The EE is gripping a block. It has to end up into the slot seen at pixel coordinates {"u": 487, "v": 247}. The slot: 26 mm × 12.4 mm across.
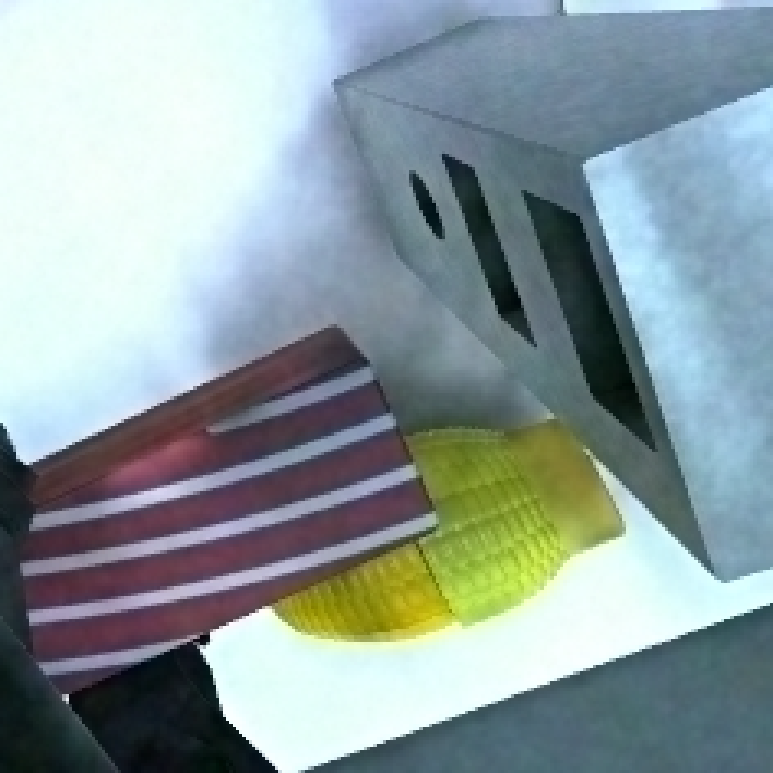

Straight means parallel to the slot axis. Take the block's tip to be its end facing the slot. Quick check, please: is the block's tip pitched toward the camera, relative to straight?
No
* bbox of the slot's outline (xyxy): [440, 151, 538, 350]
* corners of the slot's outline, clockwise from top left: (440, 151), (473, 167), (538, 350), (499, 316)
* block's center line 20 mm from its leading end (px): (243, 488)

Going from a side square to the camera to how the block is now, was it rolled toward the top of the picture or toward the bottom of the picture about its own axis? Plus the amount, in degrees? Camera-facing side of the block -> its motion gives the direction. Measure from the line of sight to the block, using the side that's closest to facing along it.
33 deg down

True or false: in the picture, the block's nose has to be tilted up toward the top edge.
False

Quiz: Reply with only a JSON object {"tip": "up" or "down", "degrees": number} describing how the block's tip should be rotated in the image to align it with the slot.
{"tip": "down", "degrees": 4}
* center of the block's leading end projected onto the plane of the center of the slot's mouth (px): (558, 359)
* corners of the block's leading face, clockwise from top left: (339, 319), (368, 354), (445, 530), (409, 478)
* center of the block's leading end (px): (390, 421)
